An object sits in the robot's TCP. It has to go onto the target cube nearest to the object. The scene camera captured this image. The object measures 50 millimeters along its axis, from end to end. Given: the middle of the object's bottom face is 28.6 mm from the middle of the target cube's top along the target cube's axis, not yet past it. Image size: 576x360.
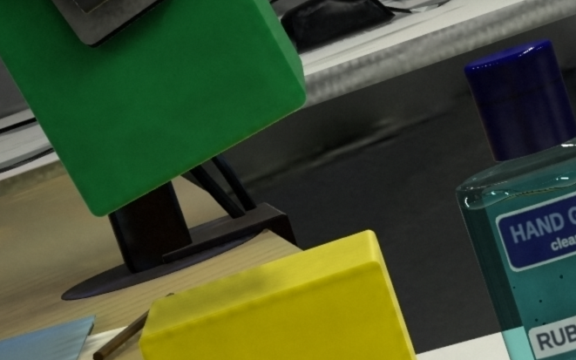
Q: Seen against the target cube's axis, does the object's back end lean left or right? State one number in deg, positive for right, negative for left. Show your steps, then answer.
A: Bottom at [204, 142]
20 mm back along its center line: [156, 58]
If it were straight, that would be at [173, 50]
The difference has a component of 18.4 px left
At about 4.88 px/mm, that's 18.4 / 4.88 = 3.8 mm
Its back end leans asin(3.8 / 20) = 11° that way, so its bottom points right
Answer: -11
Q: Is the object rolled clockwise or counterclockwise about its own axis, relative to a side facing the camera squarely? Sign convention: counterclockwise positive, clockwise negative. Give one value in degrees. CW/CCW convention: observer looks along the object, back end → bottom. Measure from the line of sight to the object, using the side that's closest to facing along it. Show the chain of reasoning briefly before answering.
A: Across its bottom, its midline runs from [101, 199] to [308, 85]
Square to the camera, that would run from [101, 201] to [307, 84]
So it's rolled about 6° clockwise
Answer: -6
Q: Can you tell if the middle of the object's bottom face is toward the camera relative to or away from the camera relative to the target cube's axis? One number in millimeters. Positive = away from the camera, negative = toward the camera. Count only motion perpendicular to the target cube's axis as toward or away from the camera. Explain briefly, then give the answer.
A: Bottom at [204, 142], target cube at [259, 281]
Gap along the axis ≈ 28.6 mm
Pushed straight on, it lands at [249, 273]
Its miss has a component of 10.9 px away from the camera
Scale that way ≈ 0.65 px/mm
Offset = 10.9 / 0.65 = 16.8 mm
Answer: 16.8
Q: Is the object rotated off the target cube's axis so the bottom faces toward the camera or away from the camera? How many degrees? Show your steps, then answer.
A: If it were straight, the object would be seen about 85° from end-on
It's seen about 82° from end-on
Its back end leans 85 - 82 = 3° toward the camera, so its bottom points away from the camera
Answer: Away, 3°
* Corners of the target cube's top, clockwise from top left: [148, 301], [373, 226], [379, 259], [135, 340]
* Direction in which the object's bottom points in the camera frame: [0.48, 0.85, 0.19]
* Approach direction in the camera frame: [0.32, 0.94, 0.13]
